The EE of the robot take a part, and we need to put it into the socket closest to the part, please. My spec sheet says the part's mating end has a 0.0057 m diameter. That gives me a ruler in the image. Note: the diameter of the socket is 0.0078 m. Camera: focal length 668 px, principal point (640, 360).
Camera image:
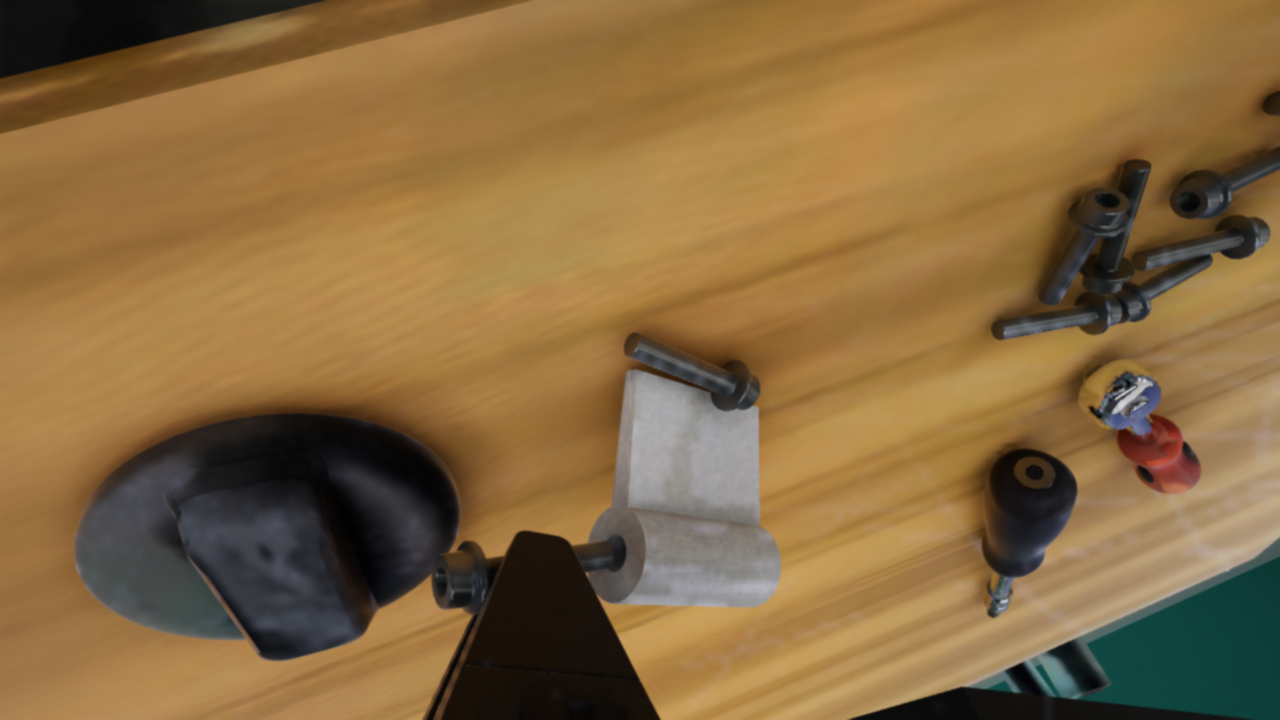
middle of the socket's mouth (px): (614, 553)
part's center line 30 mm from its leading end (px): (474, 576)
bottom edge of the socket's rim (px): (612, 572)
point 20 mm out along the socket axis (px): (535, 546)
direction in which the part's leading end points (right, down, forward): [0.78, 0.04, 0.62]
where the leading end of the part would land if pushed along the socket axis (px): (614, 554)

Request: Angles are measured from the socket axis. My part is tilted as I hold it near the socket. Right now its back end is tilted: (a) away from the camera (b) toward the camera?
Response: a

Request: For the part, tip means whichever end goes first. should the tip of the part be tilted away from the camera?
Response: yes

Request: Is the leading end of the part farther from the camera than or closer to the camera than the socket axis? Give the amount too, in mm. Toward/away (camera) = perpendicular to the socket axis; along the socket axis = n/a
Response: 0 mm

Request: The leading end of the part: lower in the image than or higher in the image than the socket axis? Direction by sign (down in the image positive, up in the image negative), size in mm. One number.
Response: 0
